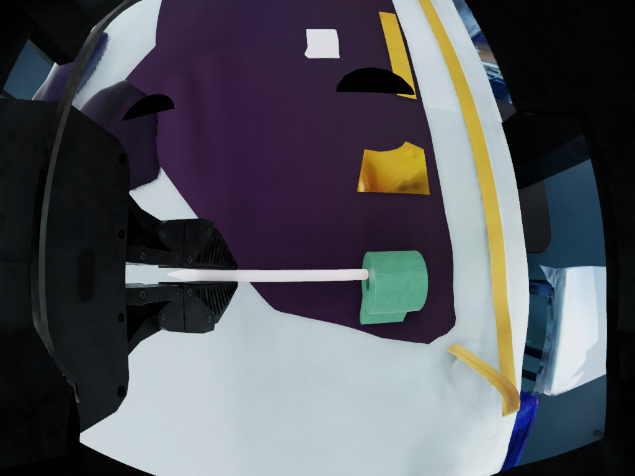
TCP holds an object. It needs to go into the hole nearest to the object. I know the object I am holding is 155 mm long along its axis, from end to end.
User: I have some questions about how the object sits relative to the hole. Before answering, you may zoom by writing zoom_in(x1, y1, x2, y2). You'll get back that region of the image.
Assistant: zoom_in(300, 220, 400, 320)
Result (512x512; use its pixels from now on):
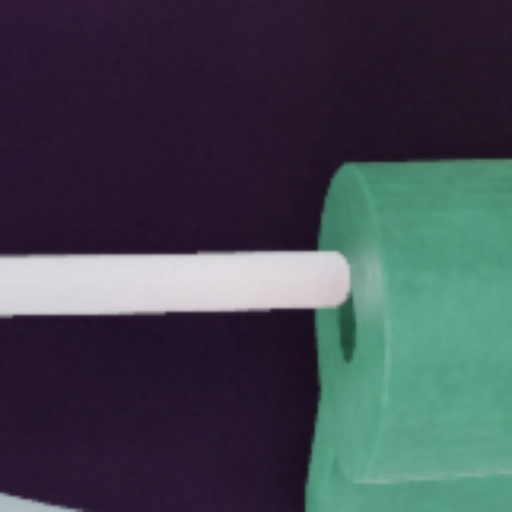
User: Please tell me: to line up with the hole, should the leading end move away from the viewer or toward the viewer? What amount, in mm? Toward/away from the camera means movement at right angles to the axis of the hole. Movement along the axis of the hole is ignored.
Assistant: Unclear from this view: somewhere between 4.0 mm toward and 6.0 mm away. I'd look again from closer, or from another side.
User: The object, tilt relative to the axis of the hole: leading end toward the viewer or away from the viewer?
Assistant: Away
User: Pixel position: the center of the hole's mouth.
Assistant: [346, 323]
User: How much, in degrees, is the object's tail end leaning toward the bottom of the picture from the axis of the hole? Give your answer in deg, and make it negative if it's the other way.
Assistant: 0
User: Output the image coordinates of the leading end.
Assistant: [341, 278]
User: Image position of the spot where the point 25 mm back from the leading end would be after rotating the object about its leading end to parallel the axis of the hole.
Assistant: [181, 283]
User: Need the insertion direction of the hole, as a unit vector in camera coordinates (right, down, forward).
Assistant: [1.00, -0.01, 0.04]
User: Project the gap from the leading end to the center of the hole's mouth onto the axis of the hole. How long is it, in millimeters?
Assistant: 1.0 mm
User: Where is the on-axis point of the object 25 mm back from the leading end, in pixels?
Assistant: [186, 282]
